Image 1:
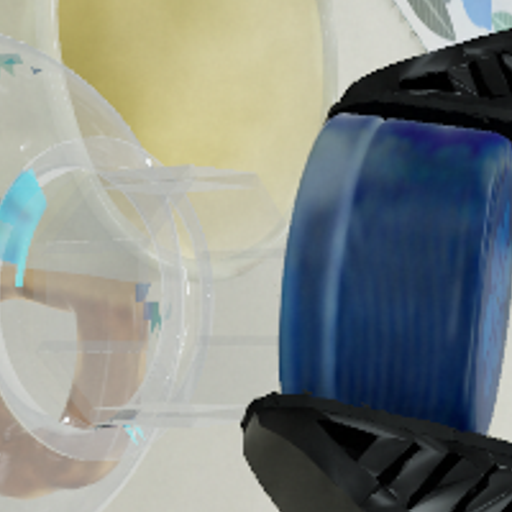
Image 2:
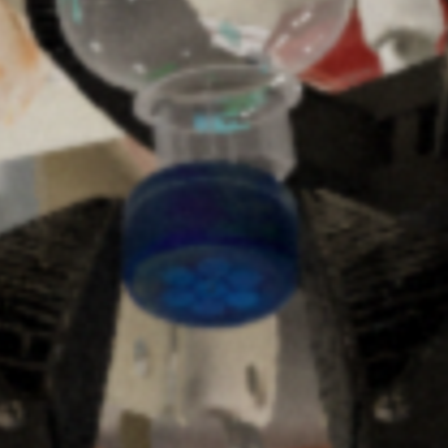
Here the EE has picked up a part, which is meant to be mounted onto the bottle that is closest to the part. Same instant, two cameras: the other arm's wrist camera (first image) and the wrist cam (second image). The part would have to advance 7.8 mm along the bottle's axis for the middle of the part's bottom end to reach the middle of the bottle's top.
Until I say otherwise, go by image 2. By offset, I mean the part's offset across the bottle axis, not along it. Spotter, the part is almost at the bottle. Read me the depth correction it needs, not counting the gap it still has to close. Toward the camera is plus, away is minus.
-3 mm
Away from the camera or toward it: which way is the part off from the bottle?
toward
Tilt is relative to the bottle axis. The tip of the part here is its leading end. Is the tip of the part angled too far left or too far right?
Too far right
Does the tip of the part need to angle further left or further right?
Further left
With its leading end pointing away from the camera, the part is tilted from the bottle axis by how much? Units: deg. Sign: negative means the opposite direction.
23
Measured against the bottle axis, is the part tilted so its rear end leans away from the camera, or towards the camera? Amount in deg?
23° towards
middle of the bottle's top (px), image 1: [225, 295]
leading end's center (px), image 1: [323, 279]
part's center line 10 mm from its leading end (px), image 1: [427, 290]
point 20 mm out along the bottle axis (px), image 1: [407, 291]
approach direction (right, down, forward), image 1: [-0.85, 0.02, 0.53]
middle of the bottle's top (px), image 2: [226, 175]
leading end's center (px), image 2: [210, 212]
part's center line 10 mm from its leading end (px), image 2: [210, 257]
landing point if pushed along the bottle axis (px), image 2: [206, 172]
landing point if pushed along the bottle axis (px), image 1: [257, 281]
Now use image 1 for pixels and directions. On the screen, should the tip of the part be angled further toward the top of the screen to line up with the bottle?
No
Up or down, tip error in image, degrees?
Up 8°
